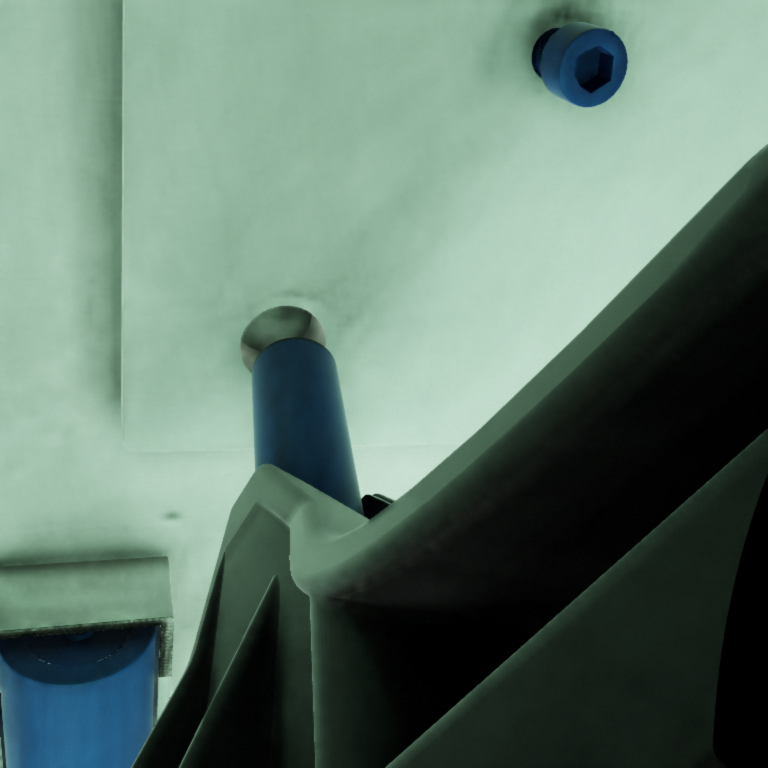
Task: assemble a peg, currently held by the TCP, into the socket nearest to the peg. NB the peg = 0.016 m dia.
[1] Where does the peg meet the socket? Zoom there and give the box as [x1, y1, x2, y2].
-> [170, 240, 440, 510]
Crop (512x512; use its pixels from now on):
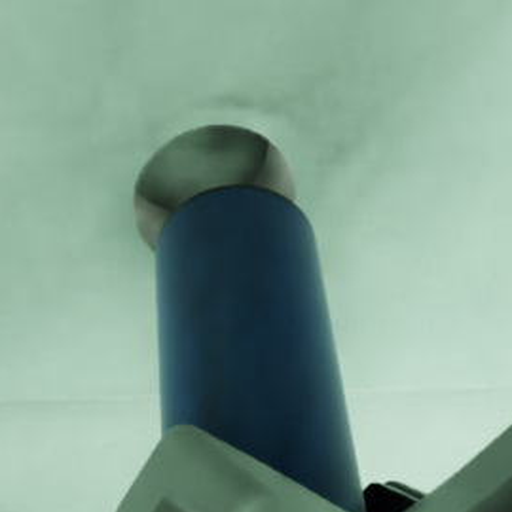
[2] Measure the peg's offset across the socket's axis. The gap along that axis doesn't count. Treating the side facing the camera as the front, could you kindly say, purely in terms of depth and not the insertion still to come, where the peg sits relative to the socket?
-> Behind it
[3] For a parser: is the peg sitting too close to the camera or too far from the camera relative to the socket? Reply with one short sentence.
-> It is too far from the camera.
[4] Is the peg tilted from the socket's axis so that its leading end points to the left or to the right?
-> Right
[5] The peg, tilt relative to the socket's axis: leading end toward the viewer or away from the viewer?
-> Toward
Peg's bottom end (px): [236, 251]
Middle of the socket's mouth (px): [215, 200]
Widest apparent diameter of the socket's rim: 162 px
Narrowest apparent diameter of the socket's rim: 142 px
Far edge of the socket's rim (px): [240, 265]
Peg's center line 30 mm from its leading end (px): [257, 446]
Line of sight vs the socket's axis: 29°
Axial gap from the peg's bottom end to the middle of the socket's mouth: 9.9 mm
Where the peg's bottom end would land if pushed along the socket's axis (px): [218, 206]
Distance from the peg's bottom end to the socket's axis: 0.8 mm
